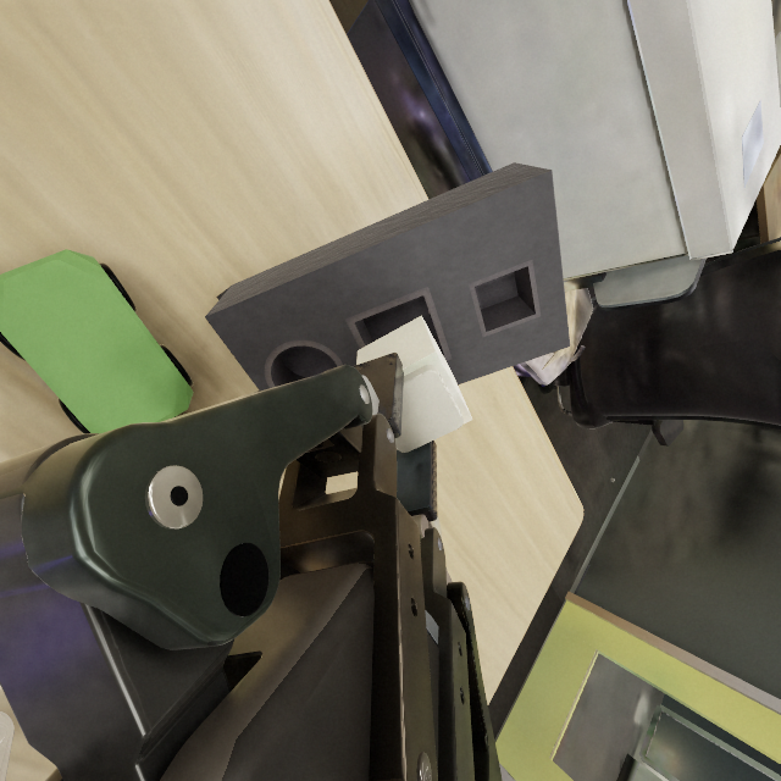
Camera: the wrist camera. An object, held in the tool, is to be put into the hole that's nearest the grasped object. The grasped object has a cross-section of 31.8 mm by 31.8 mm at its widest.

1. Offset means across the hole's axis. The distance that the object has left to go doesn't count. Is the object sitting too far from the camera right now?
No
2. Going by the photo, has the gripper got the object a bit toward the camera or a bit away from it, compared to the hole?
A bit toward the camera, 3.7 mm.
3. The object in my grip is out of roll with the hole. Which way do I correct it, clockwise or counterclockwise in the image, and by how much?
Clockwise, by 8°.
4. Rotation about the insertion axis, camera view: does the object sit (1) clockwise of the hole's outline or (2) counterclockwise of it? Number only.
2
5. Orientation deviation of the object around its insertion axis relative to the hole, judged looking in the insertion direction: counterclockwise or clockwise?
counterclockwise
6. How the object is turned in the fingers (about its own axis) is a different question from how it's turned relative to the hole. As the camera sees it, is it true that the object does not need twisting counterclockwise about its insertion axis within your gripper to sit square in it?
Yes
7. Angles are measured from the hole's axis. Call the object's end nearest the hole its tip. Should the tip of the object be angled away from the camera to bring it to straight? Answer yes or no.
no
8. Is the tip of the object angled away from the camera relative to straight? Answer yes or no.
yes
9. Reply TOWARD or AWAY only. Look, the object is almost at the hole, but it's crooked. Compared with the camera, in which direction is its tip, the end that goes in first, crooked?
AWAY
